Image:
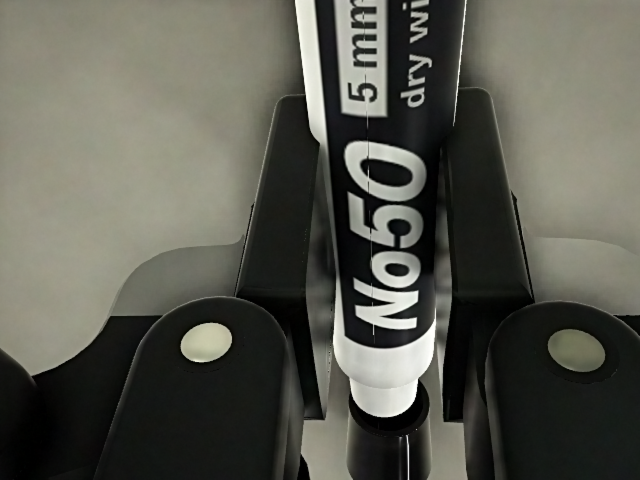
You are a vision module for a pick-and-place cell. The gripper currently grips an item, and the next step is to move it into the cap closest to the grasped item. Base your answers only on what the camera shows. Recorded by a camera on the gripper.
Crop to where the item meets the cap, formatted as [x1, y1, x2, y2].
[200, 130, 550, 480]
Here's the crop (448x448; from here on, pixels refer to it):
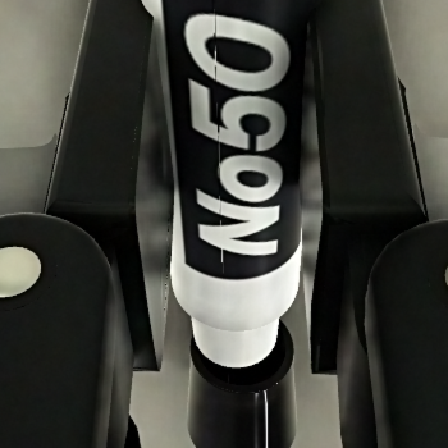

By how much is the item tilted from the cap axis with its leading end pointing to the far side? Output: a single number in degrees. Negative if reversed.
0

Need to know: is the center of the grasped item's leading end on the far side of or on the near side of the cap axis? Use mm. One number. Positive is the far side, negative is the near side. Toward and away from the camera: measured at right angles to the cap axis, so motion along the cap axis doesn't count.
-1.5

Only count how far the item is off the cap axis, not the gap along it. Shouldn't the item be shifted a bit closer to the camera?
No

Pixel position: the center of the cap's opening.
(241, 345)

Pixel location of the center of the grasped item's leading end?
(235, 330)

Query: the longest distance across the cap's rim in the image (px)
88

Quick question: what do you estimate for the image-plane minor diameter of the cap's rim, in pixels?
76

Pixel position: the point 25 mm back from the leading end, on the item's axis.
(233, 215)

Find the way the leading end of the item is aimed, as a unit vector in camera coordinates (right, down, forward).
[0.08, 0.73, 0.68]

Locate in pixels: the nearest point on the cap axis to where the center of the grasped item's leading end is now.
(241, 321)

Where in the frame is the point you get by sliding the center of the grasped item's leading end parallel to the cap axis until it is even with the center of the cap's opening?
(235, 354)
